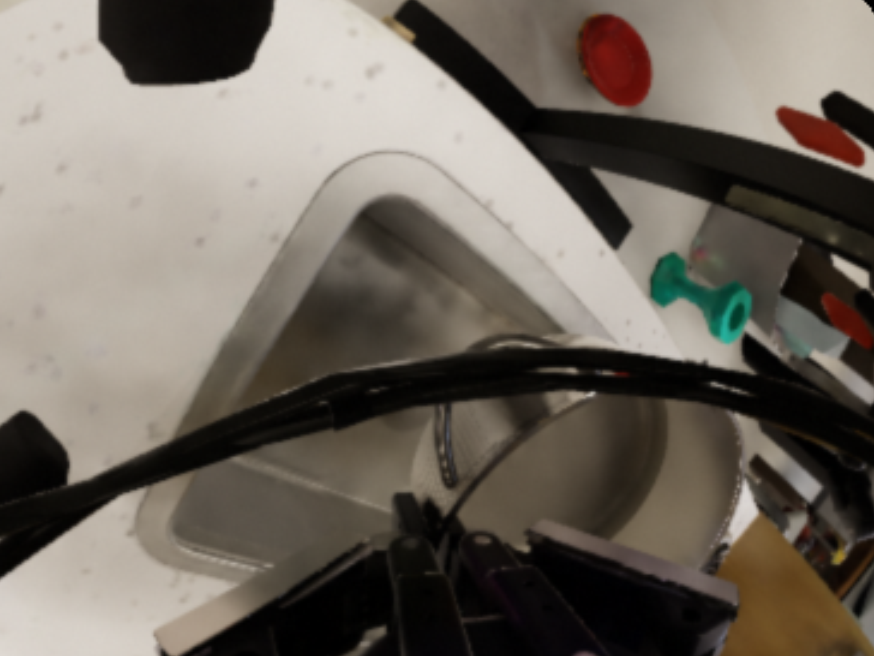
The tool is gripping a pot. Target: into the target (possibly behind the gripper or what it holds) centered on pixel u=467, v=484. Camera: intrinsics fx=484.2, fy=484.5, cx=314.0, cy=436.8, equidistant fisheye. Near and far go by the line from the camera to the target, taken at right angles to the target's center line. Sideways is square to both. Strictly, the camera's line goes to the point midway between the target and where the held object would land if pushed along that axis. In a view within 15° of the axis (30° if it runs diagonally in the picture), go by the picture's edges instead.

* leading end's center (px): (539, 458)
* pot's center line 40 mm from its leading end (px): (579, 516)
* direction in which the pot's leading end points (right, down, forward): [-0.02, -0.50, 0.87]
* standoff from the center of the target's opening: 15.1 mm
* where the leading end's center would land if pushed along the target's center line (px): (521, 438)

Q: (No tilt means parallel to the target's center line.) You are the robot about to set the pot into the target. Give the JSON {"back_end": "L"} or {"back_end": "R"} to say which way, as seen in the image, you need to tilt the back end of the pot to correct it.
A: {"back_end": "R"}

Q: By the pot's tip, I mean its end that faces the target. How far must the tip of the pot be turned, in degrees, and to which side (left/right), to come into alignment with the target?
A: 5 degrees, left

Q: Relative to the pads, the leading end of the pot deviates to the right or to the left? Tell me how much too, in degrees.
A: left, 2°

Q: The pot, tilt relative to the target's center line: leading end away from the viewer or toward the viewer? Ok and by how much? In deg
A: away, 12°
